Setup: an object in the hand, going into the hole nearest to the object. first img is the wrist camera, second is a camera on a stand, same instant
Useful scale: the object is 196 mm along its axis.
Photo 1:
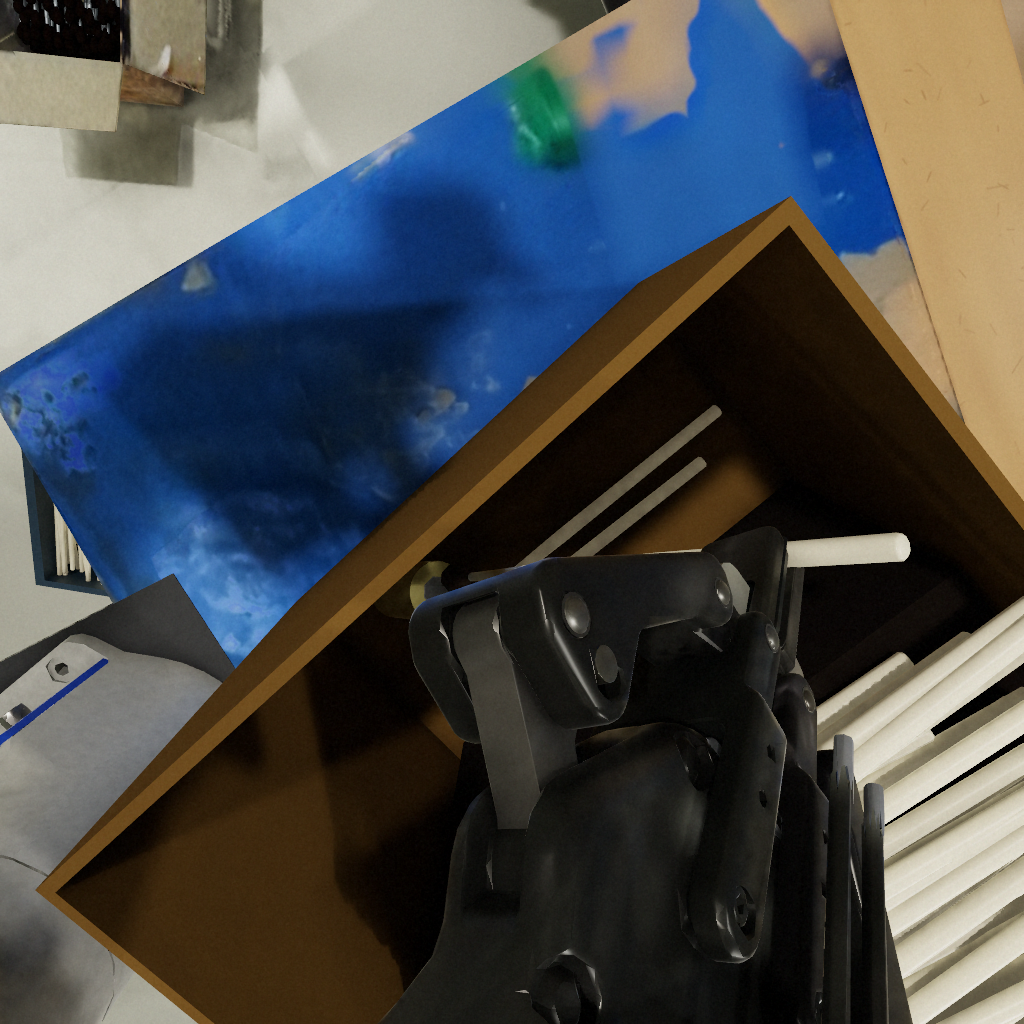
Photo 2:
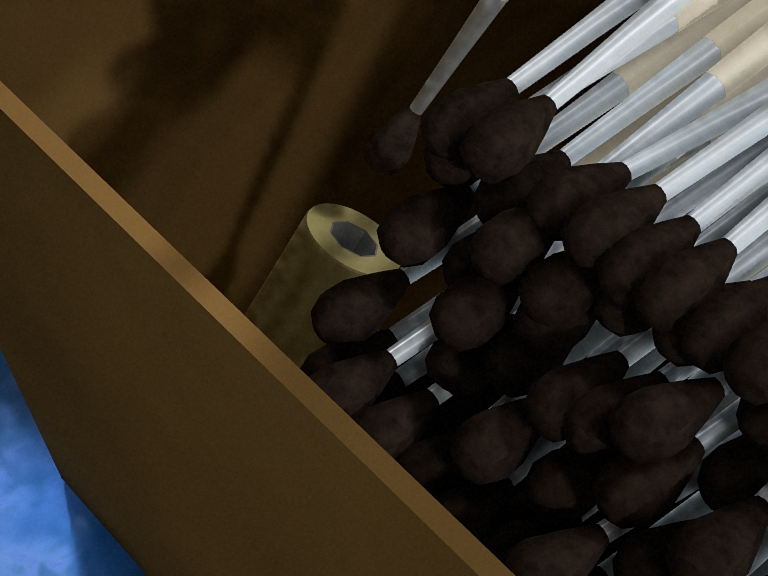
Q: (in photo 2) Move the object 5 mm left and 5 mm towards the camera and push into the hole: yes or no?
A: No. That move goes the wrong way. Swing the object's tail end 3 deg left and 3 deg towards the camera, pivoting on its leading end. Shift the object 5 mm right and 5 mm towards the camera. Then guide it straight in.
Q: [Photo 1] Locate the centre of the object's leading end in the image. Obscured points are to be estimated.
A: [447, 578]
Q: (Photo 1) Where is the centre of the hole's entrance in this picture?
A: [437, 591]
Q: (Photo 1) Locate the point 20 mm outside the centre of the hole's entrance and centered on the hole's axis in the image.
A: [457, 592]
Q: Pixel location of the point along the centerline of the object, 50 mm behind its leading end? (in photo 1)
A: [513, 574]
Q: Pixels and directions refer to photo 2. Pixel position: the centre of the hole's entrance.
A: [354, 238]
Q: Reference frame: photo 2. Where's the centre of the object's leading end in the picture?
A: [375, 167]
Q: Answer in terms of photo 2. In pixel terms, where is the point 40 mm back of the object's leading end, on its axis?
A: [458, 50]
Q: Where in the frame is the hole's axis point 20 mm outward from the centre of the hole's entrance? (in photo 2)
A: [390, 182]
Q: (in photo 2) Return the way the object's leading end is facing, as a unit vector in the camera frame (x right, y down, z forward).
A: [-0.53, 0.71, 0.46]
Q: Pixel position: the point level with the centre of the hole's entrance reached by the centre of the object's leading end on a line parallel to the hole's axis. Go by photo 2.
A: [342, 220]
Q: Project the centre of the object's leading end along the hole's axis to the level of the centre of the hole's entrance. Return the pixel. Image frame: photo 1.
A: [429, 578]
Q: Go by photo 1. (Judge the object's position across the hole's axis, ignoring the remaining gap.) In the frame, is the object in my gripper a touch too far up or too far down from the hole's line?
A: up
